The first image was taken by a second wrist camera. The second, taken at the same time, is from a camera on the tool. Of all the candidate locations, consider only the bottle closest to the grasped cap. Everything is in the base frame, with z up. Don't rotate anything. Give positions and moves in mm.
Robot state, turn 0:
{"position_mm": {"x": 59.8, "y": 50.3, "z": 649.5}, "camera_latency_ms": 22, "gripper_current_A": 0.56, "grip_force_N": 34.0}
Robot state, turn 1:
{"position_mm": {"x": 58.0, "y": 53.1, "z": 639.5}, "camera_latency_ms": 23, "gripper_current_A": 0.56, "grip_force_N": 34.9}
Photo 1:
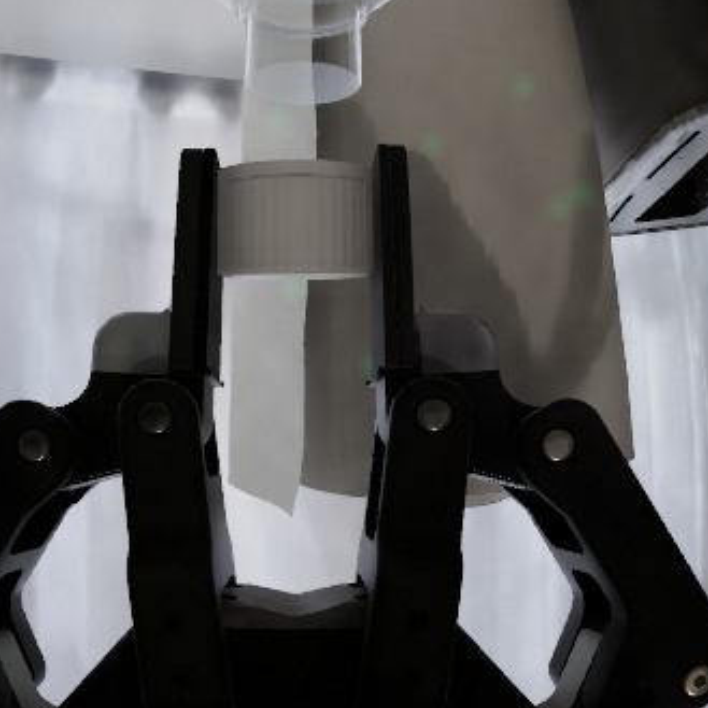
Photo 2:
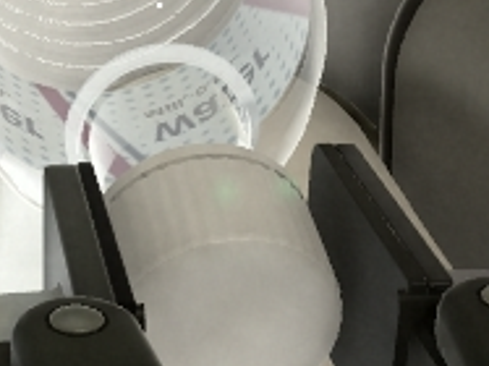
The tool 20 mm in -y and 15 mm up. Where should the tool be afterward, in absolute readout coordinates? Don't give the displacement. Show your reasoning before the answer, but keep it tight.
Now at {"x": 58.0, "y": 53.1, "z": 639.5}
Move by {"x": 0.0, "y": -20.0, "z": 15.0}
x: 58.0 + 0.0 = 58.0
y: 53.1 - 20.0 = 33.1
z: 639.5 + 15.0 = 654.5
Final answer: {"x": 58.0, "y": 33.1, "z": 654.5}

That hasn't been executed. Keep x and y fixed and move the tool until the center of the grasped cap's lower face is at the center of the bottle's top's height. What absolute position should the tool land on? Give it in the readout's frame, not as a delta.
{"x": 58.0, "y": 53.1, "z": 620.3}

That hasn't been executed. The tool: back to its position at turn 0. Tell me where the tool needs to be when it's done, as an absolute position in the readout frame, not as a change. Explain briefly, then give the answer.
Now at {"x": 58.0, "y": 53.1, "z": 639.5}
Move by {"x": 1.8, "y": -2.8, "z": 10.0}
x: 58.0 + 1.8 = 59.8
y: 53.1 - 2.8 = 50.3
z: 639.5 + 10.0 = 649.5
Final answer: {"x": 59.8, "y": 50.3, "z": 649.5}
